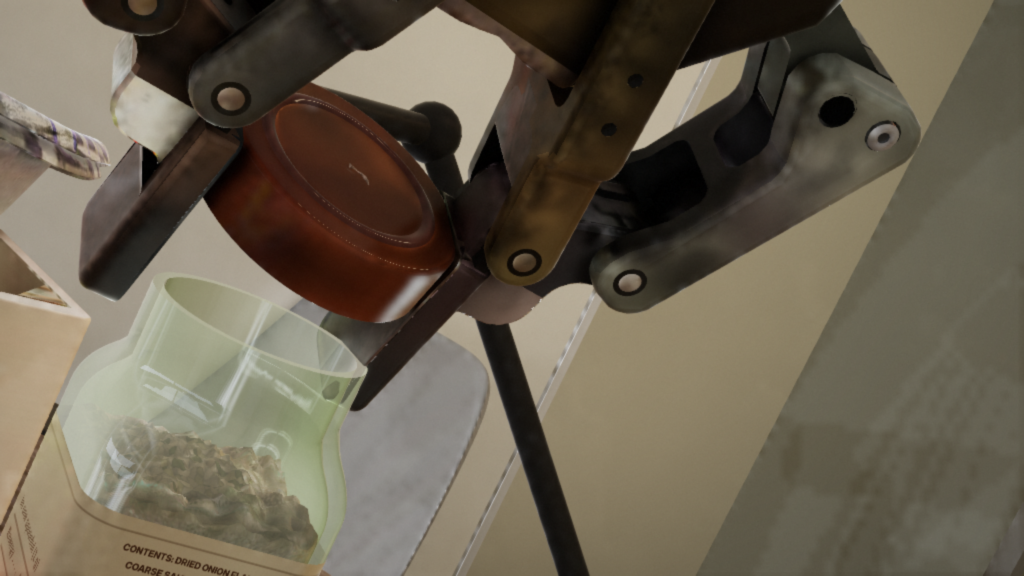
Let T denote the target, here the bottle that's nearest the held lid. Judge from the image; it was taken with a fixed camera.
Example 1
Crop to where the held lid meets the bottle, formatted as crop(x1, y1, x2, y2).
crop(80, 70, 500, 490)
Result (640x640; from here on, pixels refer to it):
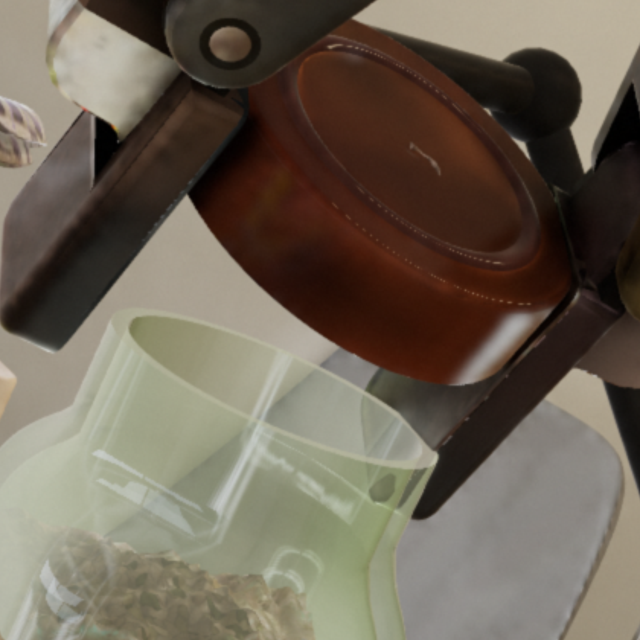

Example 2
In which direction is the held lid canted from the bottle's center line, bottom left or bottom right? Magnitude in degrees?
14 degrees left

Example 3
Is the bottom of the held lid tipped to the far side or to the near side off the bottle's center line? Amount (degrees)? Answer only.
20 degrees to the far side

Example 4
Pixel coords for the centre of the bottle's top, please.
[277, 386]

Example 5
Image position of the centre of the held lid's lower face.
[346, 227]

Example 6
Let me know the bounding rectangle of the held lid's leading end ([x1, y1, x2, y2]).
[167, 77, 512, 386]

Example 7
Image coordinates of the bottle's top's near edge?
[259, 425]

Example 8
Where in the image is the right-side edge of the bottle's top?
[440, 458]

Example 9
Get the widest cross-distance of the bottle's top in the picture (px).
356

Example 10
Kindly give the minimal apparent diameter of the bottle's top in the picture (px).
78

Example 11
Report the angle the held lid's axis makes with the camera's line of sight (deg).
63

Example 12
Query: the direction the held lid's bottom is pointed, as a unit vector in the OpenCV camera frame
[-0.63, 0.66, 0.41]

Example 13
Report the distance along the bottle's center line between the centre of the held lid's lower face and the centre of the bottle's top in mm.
19.2 mm

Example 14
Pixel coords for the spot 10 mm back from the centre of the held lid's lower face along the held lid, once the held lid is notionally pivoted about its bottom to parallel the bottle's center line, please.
[384, 143]

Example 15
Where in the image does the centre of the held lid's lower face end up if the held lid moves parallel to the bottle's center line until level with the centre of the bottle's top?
[274, 384]
